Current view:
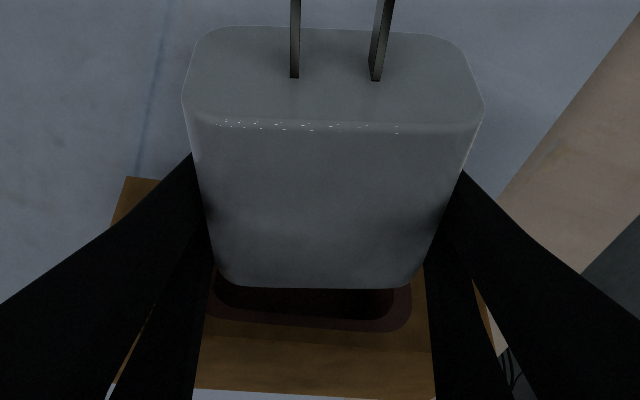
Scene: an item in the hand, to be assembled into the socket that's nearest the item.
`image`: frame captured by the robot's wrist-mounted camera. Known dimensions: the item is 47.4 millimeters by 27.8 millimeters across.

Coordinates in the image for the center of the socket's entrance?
(306, 263)
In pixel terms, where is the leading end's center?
(318, 242)
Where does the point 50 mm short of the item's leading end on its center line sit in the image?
(335, 61)
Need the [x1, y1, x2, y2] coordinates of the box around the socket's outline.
[206, 207, 396, 323]
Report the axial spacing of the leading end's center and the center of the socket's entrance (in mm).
17.3 mm
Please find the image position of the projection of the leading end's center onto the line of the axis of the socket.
(319, 230)
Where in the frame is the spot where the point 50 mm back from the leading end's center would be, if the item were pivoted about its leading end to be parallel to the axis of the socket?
(383, 82)
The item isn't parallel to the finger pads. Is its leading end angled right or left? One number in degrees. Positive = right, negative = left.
-1
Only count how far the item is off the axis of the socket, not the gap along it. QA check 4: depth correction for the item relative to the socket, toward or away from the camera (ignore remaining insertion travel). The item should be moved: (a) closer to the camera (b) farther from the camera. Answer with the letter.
b
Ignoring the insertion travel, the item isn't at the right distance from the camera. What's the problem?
It's too close to the camera.
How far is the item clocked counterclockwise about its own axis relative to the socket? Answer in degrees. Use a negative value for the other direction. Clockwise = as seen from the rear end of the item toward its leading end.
+1
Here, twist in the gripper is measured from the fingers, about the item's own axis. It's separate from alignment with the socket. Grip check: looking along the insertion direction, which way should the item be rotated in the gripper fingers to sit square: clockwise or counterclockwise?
Clockwise
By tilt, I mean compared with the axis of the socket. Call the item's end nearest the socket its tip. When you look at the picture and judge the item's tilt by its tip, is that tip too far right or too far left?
The tip is too far right.
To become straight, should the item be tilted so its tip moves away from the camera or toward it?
It should be tilted so its tip moves away from the camera.
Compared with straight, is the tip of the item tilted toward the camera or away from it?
The tip is tilted 2° toward the camera.
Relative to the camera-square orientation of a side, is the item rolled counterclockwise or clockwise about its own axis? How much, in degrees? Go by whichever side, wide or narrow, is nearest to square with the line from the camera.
Counterclockwise, 5°
